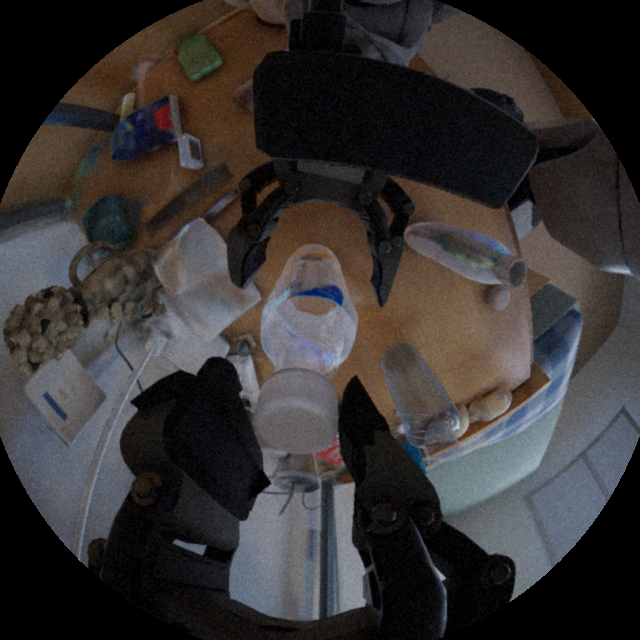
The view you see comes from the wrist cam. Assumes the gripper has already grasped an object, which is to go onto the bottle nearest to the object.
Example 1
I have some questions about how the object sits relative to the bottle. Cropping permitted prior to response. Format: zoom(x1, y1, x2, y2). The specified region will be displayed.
zoom(240, 320, 380, 460)
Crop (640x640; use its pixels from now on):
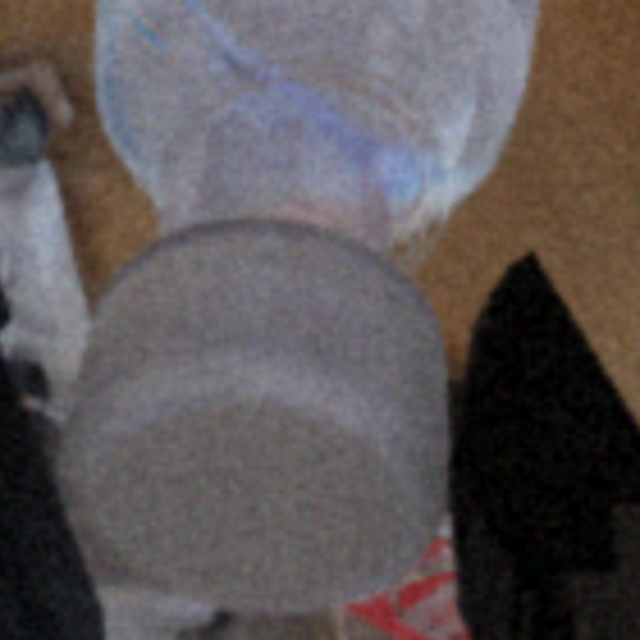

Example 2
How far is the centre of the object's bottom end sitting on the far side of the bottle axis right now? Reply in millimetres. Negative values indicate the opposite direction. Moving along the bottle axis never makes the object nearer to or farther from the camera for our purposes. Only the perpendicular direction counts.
-6.1

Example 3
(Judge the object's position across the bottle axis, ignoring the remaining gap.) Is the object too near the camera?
Yes

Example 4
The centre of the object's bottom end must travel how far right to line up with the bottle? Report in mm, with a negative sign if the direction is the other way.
-0.1

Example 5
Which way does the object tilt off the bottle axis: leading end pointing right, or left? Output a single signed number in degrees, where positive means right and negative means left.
+0.8

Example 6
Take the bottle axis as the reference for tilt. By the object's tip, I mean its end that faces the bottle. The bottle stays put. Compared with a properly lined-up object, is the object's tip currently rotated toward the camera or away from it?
The tip is rotated 4.0° away from the camera.

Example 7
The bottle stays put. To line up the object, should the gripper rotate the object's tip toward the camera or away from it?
Rotate the tip 4.0° toward the camera.

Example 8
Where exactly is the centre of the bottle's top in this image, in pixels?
[272, 288]

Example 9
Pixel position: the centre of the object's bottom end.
[266, 358]

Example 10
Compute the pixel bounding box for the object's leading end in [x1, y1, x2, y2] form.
[93, 213, 444, 475]

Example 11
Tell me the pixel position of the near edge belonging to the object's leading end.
[281, 214]

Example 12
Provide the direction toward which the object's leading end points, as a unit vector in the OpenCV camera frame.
[0.00, -0.38, 0.92]

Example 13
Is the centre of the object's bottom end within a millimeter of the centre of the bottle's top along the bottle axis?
No

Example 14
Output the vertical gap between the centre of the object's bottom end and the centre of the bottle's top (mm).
15.6

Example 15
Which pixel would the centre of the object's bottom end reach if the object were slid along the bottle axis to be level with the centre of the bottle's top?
[278, 242]

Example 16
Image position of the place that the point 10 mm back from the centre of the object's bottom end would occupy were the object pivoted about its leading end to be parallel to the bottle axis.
[258, 448]
